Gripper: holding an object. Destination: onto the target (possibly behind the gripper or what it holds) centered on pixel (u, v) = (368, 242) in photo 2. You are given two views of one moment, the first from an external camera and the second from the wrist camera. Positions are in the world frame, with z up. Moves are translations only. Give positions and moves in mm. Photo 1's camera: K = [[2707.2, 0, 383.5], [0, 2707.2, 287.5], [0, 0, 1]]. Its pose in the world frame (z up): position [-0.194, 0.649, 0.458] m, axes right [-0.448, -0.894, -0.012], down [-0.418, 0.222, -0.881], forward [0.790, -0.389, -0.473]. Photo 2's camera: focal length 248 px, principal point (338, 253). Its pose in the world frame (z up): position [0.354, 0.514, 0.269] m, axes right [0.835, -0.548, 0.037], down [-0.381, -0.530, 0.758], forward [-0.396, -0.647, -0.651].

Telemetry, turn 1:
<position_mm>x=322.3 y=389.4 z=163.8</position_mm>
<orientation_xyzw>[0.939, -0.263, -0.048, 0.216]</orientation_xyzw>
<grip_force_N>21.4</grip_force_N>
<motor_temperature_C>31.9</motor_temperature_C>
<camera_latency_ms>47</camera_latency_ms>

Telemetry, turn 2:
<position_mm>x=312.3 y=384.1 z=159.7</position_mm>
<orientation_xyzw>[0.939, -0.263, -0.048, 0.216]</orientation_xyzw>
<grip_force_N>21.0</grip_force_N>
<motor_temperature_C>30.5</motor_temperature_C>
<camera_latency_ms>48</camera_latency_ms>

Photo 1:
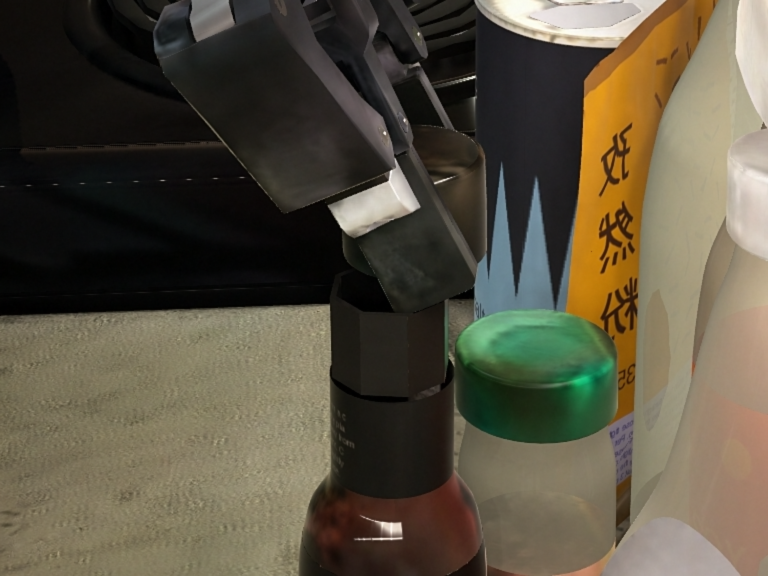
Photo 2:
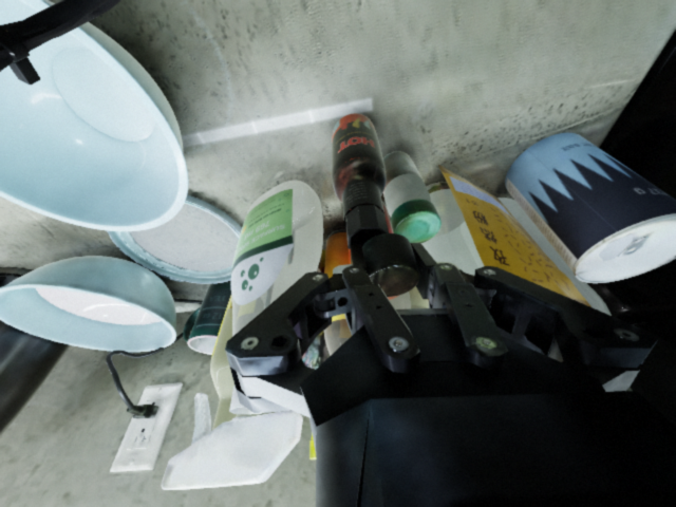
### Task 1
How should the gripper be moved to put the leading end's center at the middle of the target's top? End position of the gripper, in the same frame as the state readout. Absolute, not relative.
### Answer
x=305.4 y=394.4 z=155.2
